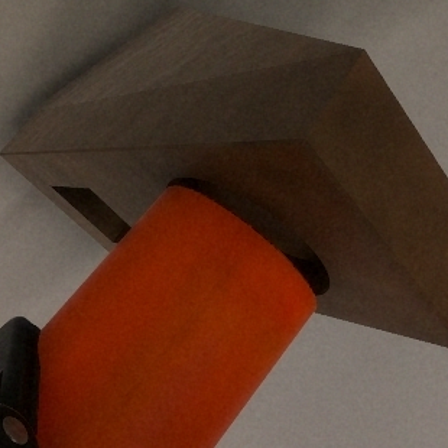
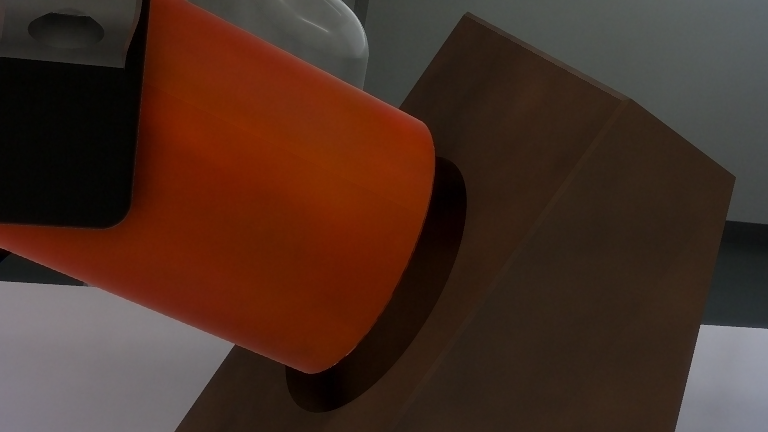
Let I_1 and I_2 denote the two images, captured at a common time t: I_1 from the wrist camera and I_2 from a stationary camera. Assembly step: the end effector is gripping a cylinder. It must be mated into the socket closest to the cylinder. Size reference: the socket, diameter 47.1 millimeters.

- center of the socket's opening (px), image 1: [244, 239]
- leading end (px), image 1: [239, 249]
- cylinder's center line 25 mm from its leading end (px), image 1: [172, 332]
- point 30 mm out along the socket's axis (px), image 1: [177, 342]
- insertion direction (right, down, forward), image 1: [0.54, -0.76, 0.37]
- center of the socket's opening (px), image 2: [371, 280]
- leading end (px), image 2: [359, 244]
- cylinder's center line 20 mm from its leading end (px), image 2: [252, 195]
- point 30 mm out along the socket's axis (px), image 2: [220, 190]
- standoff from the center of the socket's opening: 4.3 mm
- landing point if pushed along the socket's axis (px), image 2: [379, 257]
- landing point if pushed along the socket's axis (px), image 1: [248, 235]
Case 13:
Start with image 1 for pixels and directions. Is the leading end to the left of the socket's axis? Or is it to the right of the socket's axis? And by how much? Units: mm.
0.2 mm right
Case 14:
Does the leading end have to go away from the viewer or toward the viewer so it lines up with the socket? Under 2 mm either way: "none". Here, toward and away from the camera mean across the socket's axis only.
away
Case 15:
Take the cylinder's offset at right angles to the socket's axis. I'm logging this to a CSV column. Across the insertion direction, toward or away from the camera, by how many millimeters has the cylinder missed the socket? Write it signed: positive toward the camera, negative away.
4.4
